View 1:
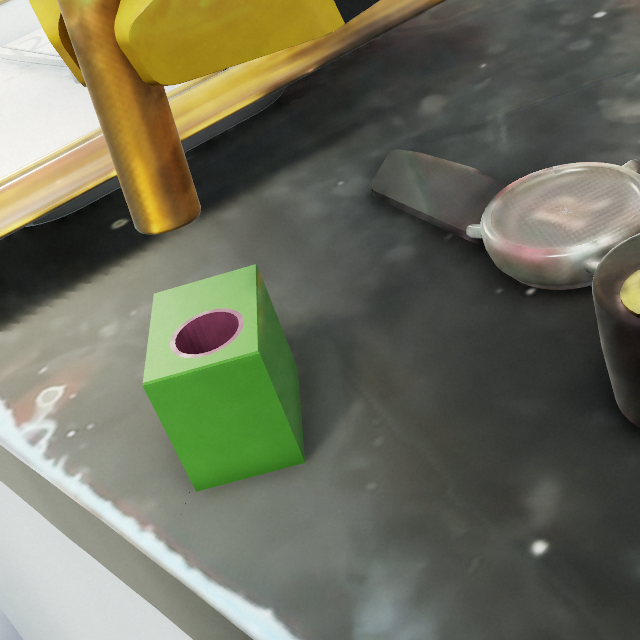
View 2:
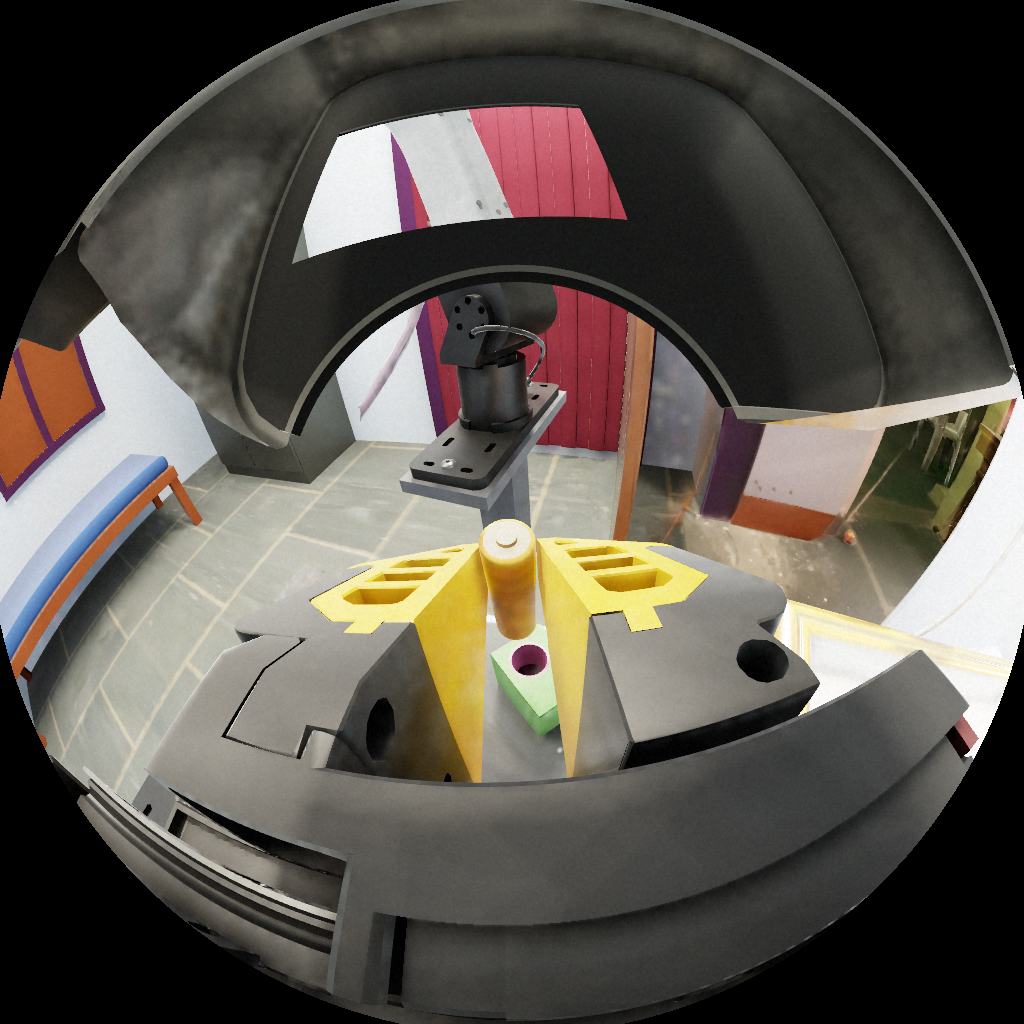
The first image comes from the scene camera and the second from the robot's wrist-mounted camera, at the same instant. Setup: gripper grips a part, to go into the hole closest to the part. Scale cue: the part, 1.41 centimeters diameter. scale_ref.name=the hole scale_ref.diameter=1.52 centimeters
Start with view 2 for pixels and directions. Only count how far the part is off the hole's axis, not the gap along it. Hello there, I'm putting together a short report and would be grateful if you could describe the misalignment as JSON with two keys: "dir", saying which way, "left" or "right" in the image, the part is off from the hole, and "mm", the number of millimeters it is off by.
{"dir": "left", "mm": 3.6}

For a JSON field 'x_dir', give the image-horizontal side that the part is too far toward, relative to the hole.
left

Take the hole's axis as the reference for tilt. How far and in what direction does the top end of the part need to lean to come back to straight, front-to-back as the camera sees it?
7° away from the camera
